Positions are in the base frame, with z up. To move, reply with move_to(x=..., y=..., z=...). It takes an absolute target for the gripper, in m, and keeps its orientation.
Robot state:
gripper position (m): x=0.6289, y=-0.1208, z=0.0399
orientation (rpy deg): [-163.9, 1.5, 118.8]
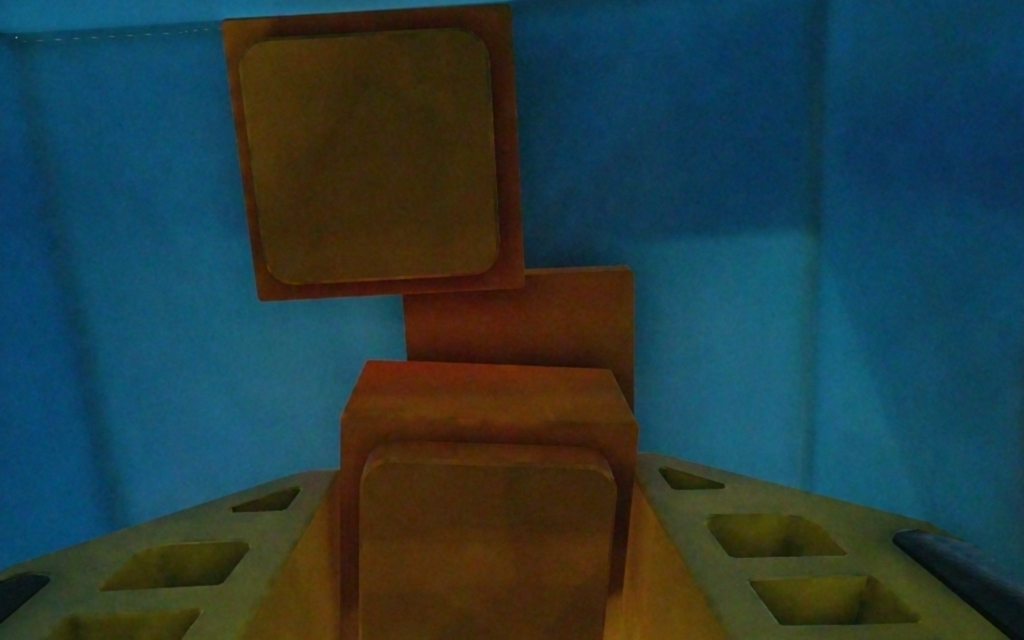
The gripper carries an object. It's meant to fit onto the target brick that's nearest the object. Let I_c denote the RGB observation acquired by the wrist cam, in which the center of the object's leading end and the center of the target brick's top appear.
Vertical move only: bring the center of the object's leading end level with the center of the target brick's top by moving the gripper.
move_to(x=0.6289, y=-0.1208, z=0.0313)
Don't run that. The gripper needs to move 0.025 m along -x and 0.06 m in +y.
move_to(x=0.6039, y=-0.0608, z=0.0399)
